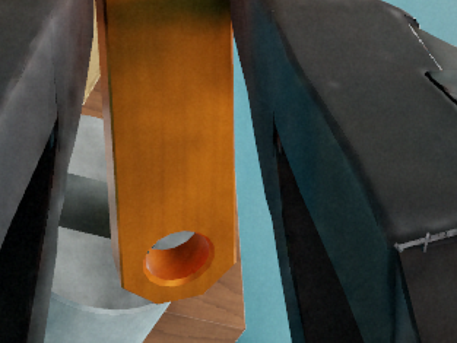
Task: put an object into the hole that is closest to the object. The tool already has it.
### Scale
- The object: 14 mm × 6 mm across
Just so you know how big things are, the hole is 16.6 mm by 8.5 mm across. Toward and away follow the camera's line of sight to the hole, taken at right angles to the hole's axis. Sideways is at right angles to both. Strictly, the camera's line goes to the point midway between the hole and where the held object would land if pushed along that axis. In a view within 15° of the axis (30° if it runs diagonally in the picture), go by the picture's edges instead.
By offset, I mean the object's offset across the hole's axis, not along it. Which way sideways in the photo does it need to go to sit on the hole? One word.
left
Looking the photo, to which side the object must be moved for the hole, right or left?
Left
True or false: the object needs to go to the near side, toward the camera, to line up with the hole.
False
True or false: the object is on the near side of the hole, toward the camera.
True
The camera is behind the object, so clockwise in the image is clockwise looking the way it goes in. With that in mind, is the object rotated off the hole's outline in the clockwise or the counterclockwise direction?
It's rotated off in the counterclockwise direction.
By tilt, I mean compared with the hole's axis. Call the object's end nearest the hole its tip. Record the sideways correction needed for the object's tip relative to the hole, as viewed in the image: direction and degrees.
Left, 25.9°
